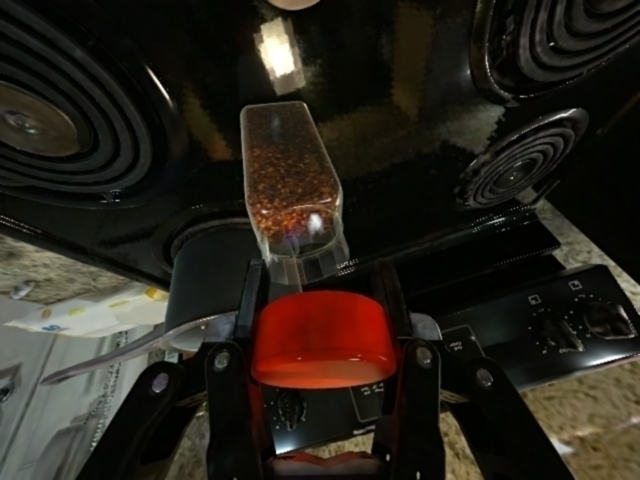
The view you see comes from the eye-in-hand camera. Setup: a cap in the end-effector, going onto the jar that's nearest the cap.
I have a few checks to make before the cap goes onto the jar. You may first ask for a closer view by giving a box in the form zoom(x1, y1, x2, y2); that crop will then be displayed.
zoom(170, 170, 400, 400)
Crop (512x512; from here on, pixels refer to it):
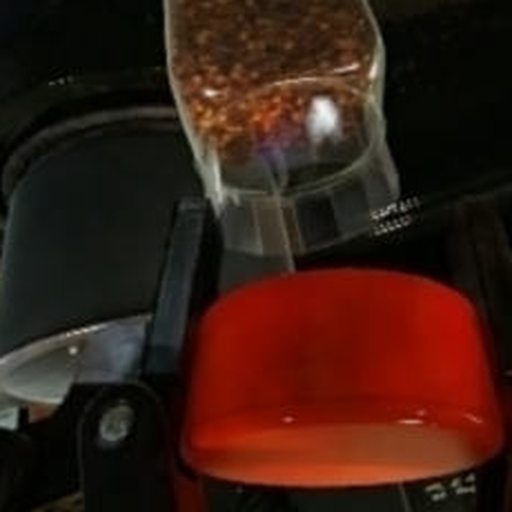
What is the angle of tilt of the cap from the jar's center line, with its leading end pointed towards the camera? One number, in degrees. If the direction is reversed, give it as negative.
-9.7
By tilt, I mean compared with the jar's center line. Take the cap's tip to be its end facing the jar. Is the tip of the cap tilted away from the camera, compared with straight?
Yes
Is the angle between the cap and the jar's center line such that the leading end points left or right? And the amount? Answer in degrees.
11.3° right
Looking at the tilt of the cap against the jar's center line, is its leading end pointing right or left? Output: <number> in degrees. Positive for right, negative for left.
+11.3
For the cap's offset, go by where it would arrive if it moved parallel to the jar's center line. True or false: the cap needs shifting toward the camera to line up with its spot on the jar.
False
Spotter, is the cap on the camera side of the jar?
Yes
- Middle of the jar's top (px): (308, 213)
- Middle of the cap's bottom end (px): (338, 335)
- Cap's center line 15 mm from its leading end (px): (340, 416)
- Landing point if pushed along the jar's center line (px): (306, 198)
